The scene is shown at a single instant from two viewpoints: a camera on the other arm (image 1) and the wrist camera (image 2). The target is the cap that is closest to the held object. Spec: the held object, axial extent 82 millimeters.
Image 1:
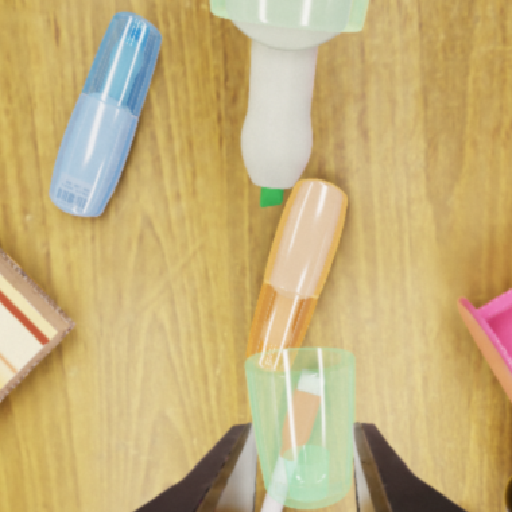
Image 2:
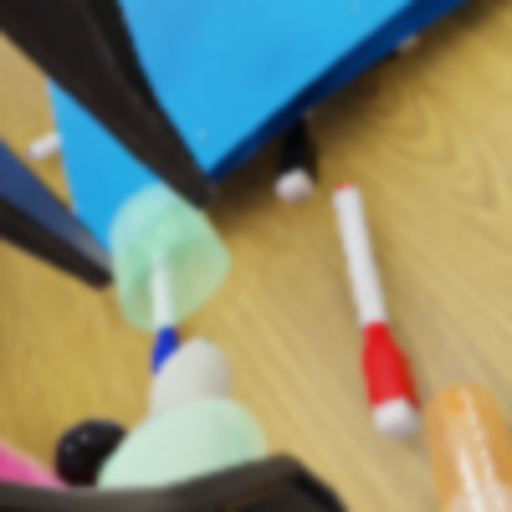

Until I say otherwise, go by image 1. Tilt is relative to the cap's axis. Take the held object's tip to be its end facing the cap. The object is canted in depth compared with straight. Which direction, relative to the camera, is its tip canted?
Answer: Away from the camera

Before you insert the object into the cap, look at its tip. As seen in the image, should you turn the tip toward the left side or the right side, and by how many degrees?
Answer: The right side, 9 degrees

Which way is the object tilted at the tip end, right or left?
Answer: Left

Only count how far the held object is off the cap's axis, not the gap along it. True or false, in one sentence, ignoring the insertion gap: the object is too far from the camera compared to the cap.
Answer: False, it is not too far from the camera.

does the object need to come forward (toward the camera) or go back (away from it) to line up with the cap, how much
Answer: back, 8 mm

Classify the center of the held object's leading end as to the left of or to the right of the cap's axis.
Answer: Left

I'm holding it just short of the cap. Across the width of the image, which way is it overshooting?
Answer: To the left.
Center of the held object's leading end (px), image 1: [270, 208]
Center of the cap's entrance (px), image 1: [299, 360]
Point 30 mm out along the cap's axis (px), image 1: [291, 229]
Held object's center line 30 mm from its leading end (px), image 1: [285, 42]
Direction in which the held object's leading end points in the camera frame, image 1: [-0.11, 0.83, 0.55]
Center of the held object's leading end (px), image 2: [198, 343]
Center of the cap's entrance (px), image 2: [175, 285]
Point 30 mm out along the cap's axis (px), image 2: [206, 364]
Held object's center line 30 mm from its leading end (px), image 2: [182, 447]
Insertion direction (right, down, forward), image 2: [-0.19, -0.45, 0.87]
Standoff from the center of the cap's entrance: 36 mm
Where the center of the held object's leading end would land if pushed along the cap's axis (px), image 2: [161, 249]
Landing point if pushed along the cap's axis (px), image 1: [283, 376]

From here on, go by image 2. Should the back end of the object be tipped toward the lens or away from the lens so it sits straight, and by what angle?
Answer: Away from the lens, 8°

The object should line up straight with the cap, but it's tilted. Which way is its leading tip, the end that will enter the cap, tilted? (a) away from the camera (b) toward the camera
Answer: a
